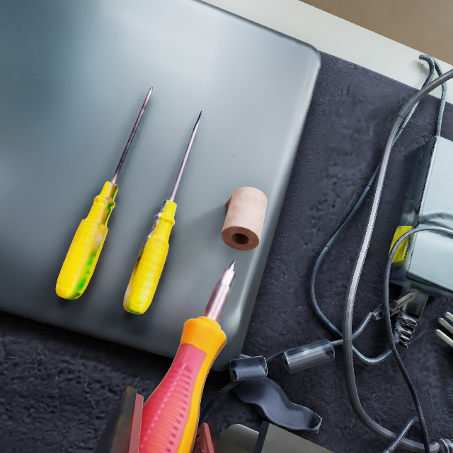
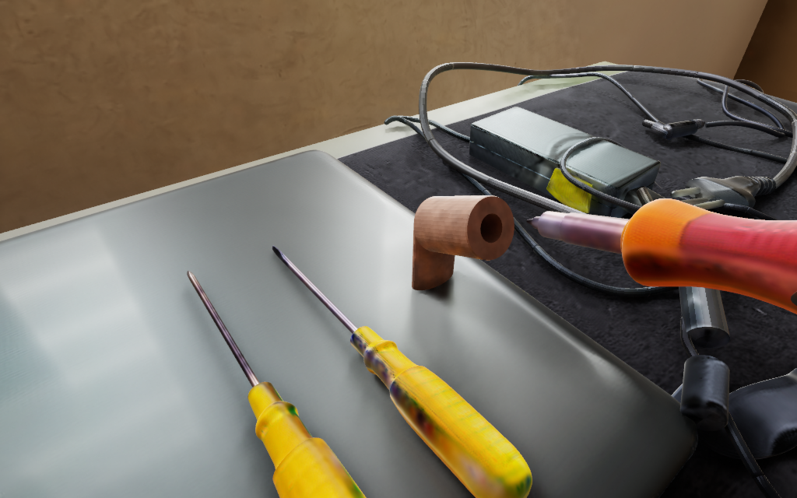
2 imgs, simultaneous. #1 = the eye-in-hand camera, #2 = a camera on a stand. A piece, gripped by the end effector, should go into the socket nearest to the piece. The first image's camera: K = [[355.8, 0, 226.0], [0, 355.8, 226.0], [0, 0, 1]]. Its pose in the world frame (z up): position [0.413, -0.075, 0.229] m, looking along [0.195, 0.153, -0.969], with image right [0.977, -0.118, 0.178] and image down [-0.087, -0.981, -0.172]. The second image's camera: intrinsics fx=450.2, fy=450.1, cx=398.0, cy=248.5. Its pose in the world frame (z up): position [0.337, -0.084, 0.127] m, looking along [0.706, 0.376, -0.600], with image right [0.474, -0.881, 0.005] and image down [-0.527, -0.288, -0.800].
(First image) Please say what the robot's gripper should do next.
Swing the piece's rear end 7.3° right, pivoting on its leading end. Shift the piece 3.5 mm away from the camera. Then slide it straight in.
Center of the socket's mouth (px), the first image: [240, 238]
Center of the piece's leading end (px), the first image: [234, 260]
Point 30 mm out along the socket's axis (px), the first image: [228, 287]
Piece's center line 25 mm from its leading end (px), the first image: [216, 303]
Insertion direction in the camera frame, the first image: [0.21, -0.75, 0.62]
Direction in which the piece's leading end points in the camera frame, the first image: [0.33, -0.72, 0.60]
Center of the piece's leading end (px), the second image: [527, 221]
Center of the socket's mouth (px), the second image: [491, 228]
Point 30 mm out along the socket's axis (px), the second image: [571, 234]
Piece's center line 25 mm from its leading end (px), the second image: [599, 232]
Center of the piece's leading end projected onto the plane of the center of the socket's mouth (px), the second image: [487, 219]
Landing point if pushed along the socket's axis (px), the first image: [240, 235]

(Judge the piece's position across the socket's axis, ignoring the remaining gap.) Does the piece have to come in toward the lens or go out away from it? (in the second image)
out

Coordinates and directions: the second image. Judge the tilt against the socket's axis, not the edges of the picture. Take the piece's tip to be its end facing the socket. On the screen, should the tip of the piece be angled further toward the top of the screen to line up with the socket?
No

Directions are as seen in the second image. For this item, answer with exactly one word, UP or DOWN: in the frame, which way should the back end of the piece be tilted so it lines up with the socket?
UP
